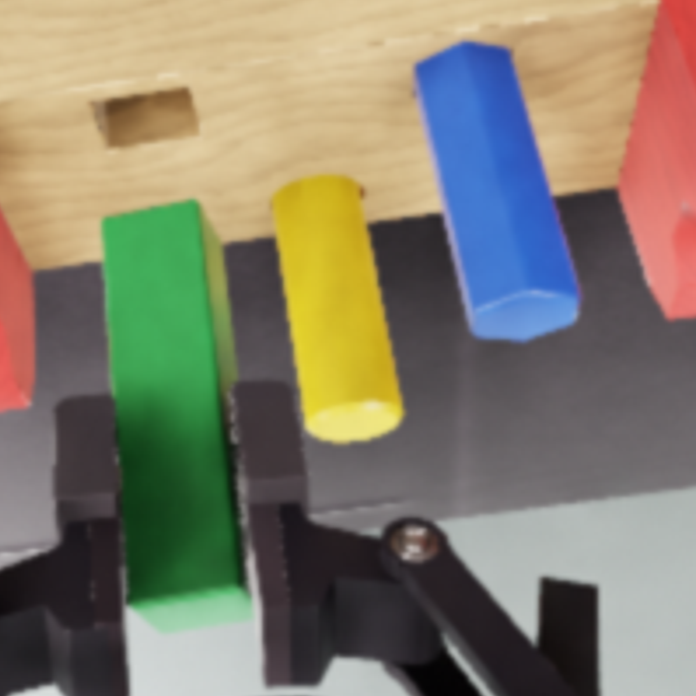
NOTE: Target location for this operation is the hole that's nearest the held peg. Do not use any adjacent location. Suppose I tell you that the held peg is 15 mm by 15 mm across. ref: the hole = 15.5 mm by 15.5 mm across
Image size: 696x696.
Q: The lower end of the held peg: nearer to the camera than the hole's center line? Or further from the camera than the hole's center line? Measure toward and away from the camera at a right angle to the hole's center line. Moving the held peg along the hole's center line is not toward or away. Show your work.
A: Leading end at (161,227), hole at (148,120)
Gap along the axis ≈ 20.0 mm
Pushed straight in, it lands at (150,112)
Its miss has a component of 7.9 px nearer to the camera
Scale that way ≈ 3.35 px/mm
Offset = 7.9 / 3.35 = 2.4 mm
Answer: nearer
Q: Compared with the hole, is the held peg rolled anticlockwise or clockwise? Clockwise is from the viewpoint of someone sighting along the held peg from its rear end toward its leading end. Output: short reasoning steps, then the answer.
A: Across its leading end, its midline runs from (113,237) to (210,216)
Matched to the hole, that would run from (111,234) to (211,219)
So it's rolled about 7° anticlockwise
Answer: anticlockwise
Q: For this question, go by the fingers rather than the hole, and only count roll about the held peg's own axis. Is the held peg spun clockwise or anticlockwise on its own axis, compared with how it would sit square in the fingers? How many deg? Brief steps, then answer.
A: Across its leading end, its midline runs from (113,237) to (210,216)
Square in the fingers, that would run from (111,231) to (211,222)
So it's rolled about 14° anticlockwise
Answer: 14° anticlockwise
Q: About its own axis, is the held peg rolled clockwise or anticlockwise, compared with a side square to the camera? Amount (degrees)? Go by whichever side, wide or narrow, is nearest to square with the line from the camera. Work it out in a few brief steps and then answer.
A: Across its leading end, its midline runs from (113,237) to (210,216)
Square to the camera, that would run from (111,231) to (211,222)
So it's rolled about 13° anticlockwise
Answer: 13° anticlockwise
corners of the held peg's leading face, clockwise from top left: (98,214), (197,193), (222,239), (127,258)
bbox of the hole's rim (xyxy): [91, 87, 202, 152]
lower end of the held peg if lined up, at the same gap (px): (158,234)
